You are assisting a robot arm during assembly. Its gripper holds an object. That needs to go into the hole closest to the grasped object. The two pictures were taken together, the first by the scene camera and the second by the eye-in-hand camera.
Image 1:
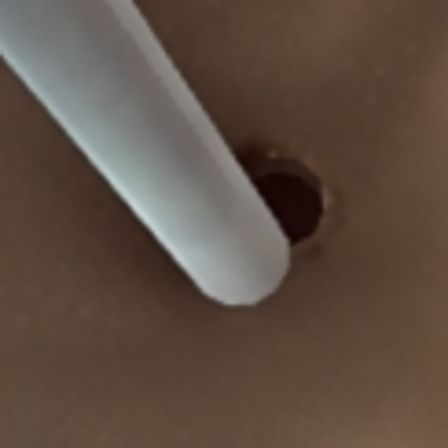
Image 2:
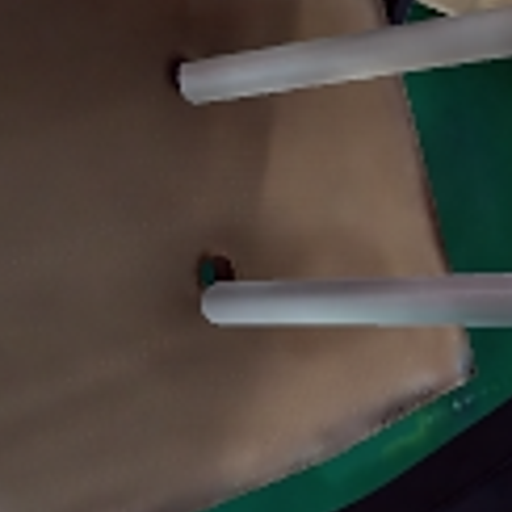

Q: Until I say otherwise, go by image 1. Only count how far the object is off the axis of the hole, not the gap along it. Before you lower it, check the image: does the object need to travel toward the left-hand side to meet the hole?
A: No
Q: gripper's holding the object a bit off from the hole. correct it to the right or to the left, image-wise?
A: to the right
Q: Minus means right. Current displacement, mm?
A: 1.6 mm
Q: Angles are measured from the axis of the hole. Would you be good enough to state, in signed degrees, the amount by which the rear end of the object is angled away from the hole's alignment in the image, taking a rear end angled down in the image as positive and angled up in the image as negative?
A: -2°
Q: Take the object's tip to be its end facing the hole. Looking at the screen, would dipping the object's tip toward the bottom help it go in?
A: No
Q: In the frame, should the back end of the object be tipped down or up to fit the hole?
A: down
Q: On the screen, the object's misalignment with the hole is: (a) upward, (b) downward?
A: (b) downward
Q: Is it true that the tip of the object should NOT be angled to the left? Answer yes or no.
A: no
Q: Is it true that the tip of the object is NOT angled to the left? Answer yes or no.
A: yes
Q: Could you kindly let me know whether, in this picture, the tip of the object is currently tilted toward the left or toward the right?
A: The tip is tilted toward the right.
